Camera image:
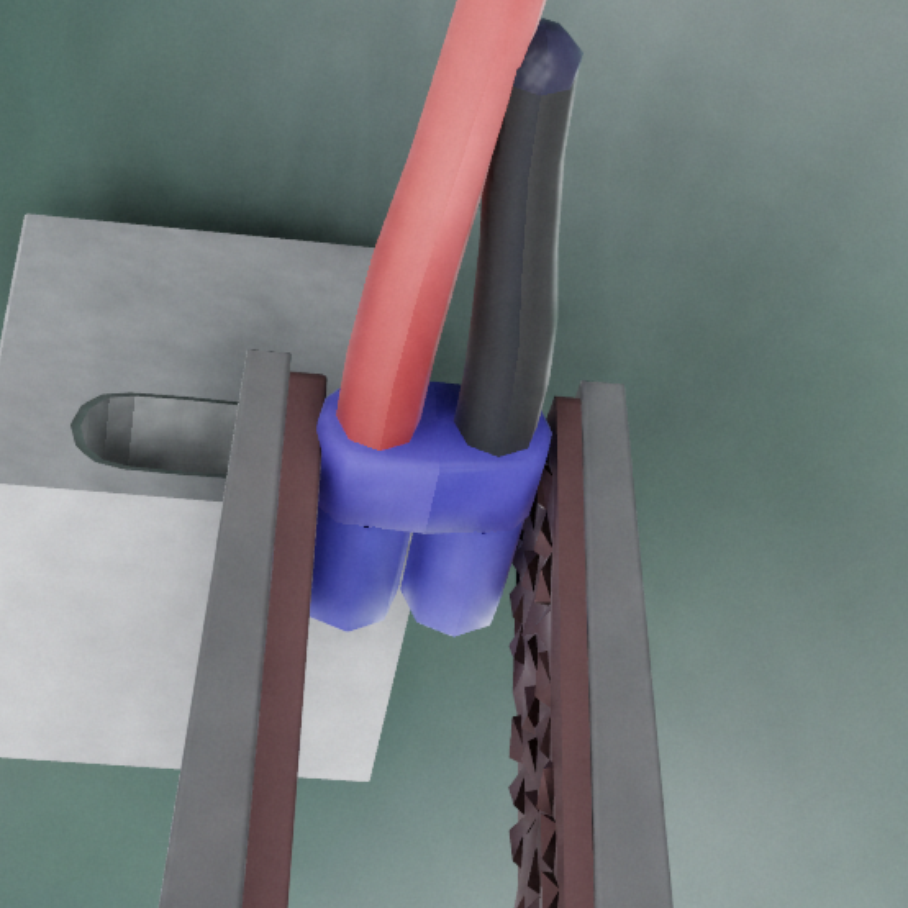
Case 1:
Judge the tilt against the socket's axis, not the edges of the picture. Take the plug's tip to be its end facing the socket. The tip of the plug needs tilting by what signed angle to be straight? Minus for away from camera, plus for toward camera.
+12.0°

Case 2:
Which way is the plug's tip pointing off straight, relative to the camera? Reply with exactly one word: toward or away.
away

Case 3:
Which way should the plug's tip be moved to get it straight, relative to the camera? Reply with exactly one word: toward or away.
toward

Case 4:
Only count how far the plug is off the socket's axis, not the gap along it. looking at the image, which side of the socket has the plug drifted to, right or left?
right

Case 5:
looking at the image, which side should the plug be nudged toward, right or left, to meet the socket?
left

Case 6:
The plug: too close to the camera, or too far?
Too close
